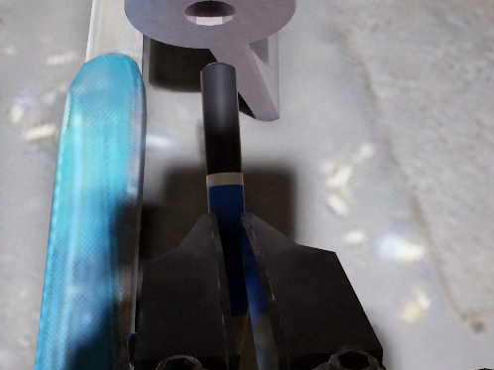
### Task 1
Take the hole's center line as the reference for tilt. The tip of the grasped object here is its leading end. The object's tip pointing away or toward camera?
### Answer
toward

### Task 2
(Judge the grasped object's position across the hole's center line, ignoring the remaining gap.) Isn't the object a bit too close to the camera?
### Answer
No

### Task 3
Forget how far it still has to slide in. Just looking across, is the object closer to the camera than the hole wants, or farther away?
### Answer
farther away

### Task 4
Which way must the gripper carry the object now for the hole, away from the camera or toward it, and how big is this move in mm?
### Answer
Toward the camera, 1.6 mm.

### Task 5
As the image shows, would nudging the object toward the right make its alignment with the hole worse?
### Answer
Yes

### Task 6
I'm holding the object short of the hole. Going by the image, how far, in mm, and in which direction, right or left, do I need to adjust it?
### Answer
1.6 mm, left

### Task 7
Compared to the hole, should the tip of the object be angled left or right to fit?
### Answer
Right.

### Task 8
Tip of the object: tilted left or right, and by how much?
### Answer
Left by 3°

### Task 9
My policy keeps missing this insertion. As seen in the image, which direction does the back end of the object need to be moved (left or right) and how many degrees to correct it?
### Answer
Left, 3 degrees
